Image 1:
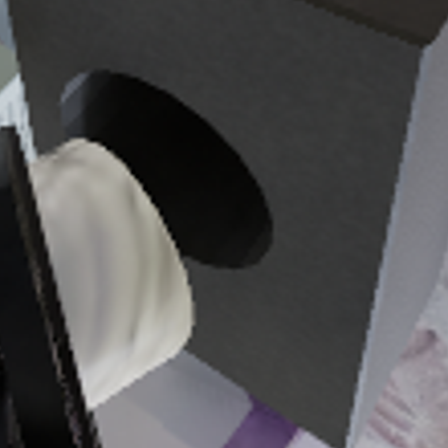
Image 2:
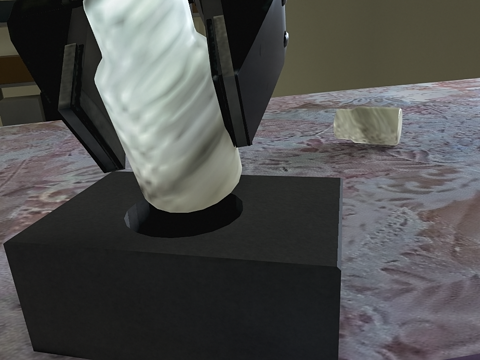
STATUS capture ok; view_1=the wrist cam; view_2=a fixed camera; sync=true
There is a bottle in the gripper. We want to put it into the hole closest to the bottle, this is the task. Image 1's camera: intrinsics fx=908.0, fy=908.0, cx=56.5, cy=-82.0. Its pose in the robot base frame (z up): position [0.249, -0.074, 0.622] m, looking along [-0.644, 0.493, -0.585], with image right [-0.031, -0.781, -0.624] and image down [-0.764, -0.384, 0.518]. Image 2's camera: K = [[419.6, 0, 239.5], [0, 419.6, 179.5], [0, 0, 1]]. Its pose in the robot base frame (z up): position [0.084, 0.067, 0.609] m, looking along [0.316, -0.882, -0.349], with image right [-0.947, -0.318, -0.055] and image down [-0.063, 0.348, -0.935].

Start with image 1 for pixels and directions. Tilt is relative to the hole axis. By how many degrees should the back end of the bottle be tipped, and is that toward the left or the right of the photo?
19.7°, toward the right.
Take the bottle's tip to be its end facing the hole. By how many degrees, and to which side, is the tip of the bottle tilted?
19.7° to the right
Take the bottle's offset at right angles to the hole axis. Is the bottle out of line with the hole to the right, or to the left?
right
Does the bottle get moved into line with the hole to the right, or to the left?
left
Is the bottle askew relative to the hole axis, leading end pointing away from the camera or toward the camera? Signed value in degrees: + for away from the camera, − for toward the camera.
-6.4
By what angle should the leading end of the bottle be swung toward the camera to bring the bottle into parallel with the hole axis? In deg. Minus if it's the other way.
-6.4
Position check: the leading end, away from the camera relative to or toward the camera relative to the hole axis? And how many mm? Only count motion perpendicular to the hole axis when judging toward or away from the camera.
away, 2 mm
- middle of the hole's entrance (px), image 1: (159, 171)
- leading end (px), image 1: (134, 234)
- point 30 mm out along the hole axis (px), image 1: (20, 340)
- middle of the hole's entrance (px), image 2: (184, 209)
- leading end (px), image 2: (193, 181)
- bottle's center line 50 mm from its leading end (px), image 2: (138, 9)
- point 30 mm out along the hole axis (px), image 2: (173, 110)
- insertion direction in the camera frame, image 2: [0.05, 0.94, 0.35]
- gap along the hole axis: 9 mm
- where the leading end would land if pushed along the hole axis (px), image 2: (196, 207)
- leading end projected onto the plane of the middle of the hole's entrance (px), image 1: (169, 190)
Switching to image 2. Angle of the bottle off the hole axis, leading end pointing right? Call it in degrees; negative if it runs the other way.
+9.7
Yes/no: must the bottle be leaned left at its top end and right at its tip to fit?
no
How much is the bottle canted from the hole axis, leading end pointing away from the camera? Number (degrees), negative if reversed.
+18.4
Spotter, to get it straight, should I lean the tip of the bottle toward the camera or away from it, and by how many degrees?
Toward the camera, 18.4°
